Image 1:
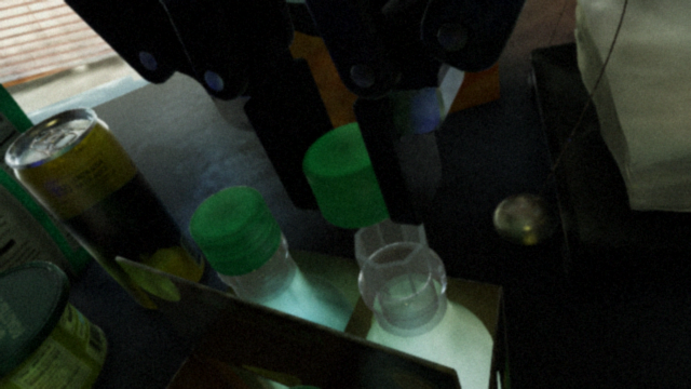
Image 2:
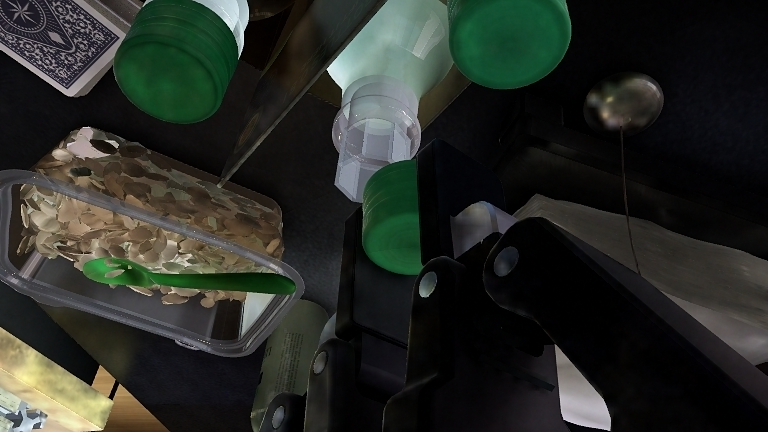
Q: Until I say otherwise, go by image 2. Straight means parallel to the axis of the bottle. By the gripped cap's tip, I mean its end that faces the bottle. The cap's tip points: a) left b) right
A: a
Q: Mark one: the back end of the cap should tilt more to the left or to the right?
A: left
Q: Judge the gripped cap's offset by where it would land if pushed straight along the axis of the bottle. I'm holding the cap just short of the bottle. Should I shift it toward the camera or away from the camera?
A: I should shift it away from the camera.
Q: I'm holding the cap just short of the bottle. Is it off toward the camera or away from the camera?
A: It's off toward the camera.
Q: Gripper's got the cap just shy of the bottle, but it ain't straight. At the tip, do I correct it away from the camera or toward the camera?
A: Toward
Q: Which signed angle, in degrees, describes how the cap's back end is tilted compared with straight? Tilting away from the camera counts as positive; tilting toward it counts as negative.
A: -2°
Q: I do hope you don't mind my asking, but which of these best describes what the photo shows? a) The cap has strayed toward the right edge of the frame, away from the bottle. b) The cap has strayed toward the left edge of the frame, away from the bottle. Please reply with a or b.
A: a
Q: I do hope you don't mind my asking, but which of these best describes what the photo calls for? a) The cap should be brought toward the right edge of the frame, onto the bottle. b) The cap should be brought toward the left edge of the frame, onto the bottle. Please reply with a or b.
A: b
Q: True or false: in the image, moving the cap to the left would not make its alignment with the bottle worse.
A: True
